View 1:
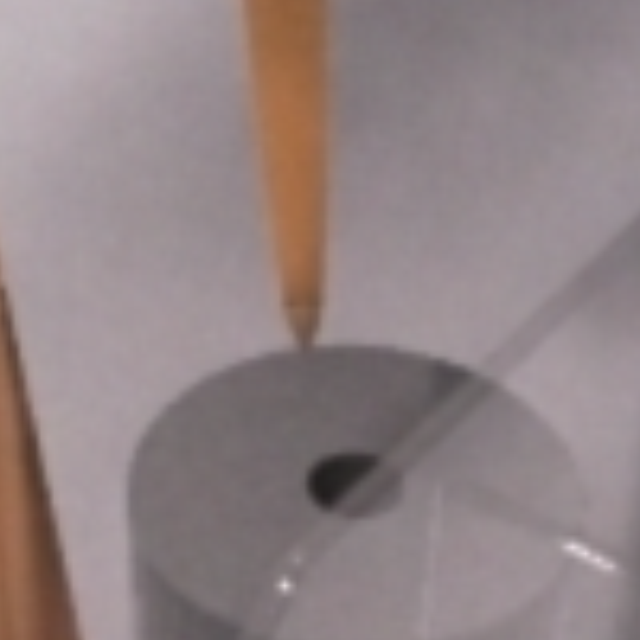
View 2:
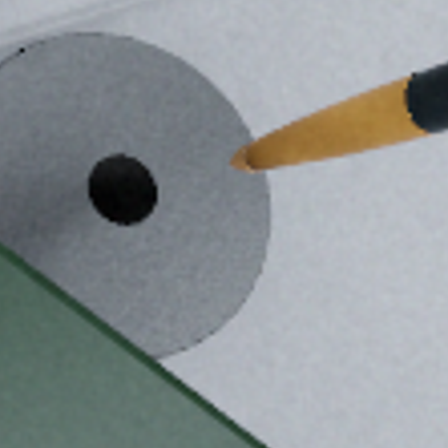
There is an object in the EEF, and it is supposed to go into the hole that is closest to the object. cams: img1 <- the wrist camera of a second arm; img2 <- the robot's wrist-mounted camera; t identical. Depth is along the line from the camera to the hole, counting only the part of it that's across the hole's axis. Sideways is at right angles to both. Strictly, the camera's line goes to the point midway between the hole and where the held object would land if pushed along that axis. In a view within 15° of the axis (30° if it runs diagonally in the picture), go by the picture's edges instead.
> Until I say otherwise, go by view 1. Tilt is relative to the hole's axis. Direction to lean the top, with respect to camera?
Toward the camera.
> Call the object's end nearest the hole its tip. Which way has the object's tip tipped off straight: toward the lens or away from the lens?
Toward the lens, by 6°.
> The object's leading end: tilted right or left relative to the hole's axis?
right
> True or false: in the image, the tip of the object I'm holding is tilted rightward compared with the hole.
True
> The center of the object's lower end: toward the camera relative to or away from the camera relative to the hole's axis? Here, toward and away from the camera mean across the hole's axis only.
toward
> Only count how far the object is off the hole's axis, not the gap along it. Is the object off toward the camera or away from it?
toward
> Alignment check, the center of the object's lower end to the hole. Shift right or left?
right
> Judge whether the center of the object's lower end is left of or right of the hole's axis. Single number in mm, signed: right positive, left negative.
-5.7
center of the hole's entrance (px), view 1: x=355, y=484
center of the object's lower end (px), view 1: x=305, y=354
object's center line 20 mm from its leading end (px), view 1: x=294, y=161
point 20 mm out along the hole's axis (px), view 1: x=368, y=326
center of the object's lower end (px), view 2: x=229, y=164
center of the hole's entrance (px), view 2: x=123, y=190
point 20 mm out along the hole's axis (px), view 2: x=197, y=142
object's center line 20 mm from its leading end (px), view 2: x=317, y=137
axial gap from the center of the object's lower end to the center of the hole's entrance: 17.6 mm
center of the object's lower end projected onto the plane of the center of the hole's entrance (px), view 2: x=162, y=204
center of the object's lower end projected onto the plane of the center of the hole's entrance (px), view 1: x=298, y=492
